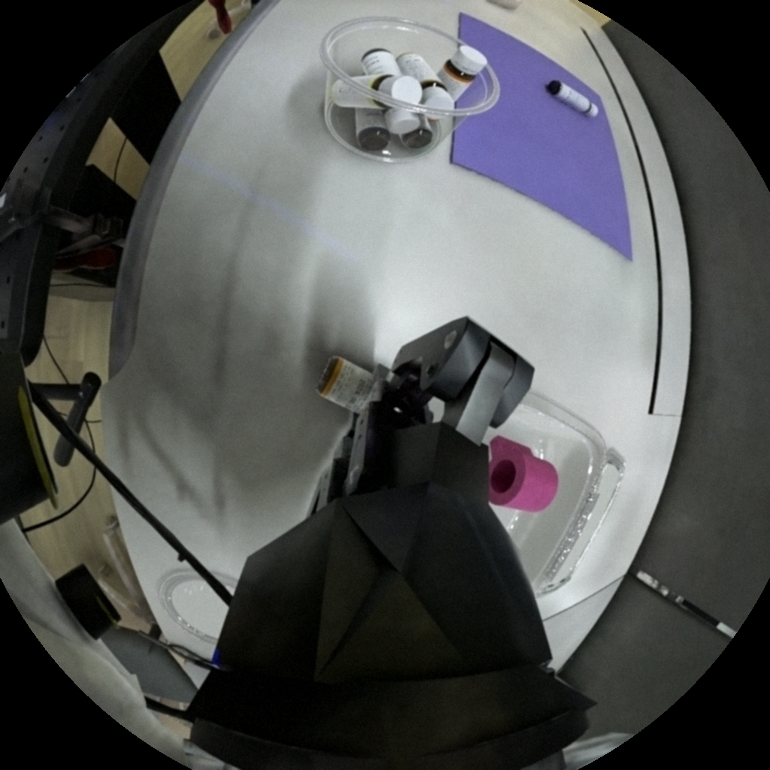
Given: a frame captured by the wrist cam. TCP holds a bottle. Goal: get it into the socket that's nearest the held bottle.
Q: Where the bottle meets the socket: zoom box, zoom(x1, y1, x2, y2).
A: zoom(210, 230, 560, 580)
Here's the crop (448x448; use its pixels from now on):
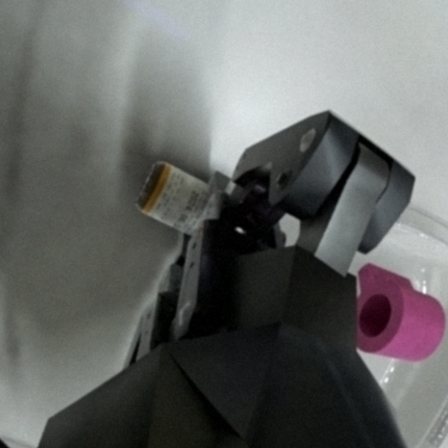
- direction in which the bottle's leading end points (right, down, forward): [0.85, 0.44, 0.27]
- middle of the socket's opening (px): [374, 315]
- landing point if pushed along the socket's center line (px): [374, 285]
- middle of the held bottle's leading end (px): [275, 247]
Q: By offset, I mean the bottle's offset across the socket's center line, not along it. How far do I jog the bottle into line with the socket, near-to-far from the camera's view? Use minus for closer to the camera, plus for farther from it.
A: -8.7 mm
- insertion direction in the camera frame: [0.89, 0.37, 0.27]
